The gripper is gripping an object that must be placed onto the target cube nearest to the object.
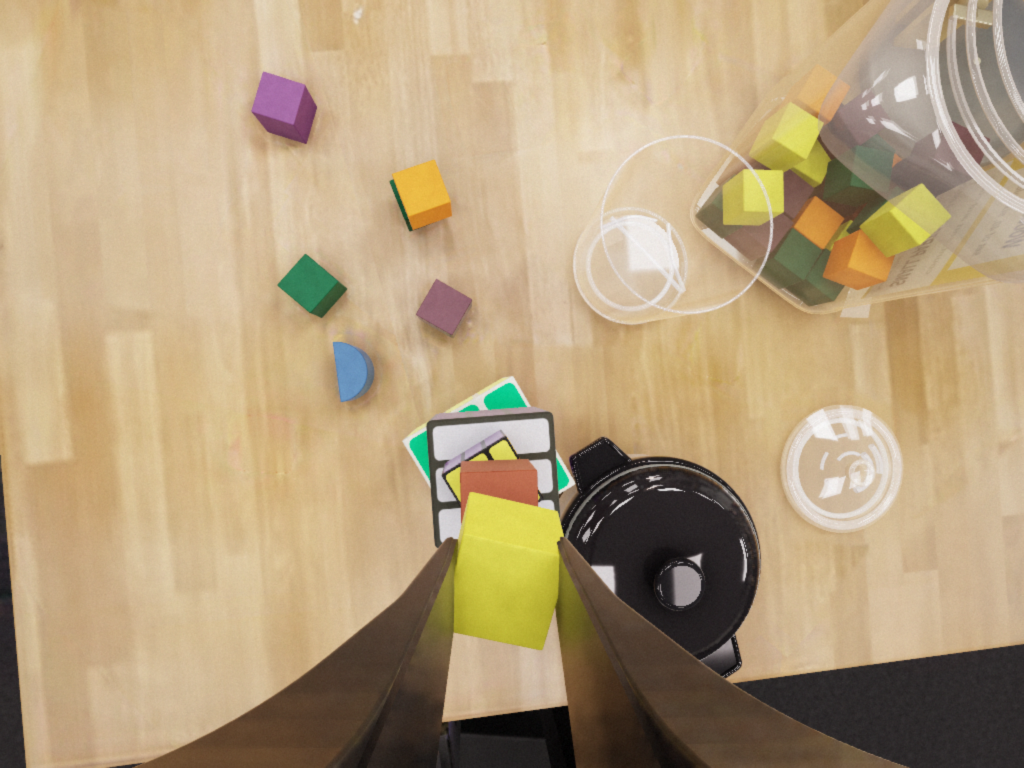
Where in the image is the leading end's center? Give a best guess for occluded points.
(503, 541)

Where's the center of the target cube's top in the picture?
(500, 510)

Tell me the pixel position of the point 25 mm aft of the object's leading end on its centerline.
(503, 593)

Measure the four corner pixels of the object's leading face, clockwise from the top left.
(469, 490), (558, 510), (535, 590), (449, 572)

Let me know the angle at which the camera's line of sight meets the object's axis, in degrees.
28°

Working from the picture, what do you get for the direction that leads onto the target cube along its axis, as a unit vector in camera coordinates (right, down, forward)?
[-0.09, 0.00, 1.00]

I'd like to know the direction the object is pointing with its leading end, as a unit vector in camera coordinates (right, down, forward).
[-0.02, -0.19, 0.98]

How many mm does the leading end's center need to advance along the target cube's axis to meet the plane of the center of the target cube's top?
Unclear from nearly end-on: probably 17 to 36 mm. A look from the side would settle it.

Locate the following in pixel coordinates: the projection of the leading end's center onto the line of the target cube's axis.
(504, 529)

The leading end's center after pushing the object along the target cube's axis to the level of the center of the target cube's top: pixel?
(498, 520)

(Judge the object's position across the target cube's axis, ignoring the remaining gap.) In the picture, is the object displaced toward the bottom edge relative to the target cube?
Yes

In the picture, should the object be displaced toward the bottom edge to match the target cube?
No

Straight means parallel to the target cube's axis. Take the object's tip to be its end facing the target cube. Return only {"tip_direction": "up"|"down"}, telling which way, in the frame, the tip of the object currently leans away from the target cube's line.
{"tip_direction": "up"}

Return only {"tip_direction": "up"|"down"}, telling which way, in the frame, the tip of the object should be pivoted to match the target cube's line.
{"tip_direction": "down"}

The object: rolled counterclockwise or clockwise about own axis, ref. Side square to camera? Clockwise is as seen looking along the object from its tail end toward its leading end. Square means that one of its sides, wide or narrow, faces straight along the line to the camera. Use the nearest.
Clockwise

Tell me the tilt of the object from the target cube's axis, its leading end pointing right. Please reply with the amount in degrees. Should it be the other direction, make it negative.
4

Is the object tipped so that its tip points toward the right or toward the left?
Its tip points toward the right.

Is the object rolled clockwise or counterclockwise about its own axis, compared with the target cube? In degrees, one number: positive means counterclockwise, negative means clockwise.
-15

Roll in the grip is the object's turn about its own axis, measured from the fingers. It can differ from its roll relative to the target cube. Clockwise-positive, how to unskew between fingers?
-13°

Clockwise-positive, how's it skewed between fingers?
+13°
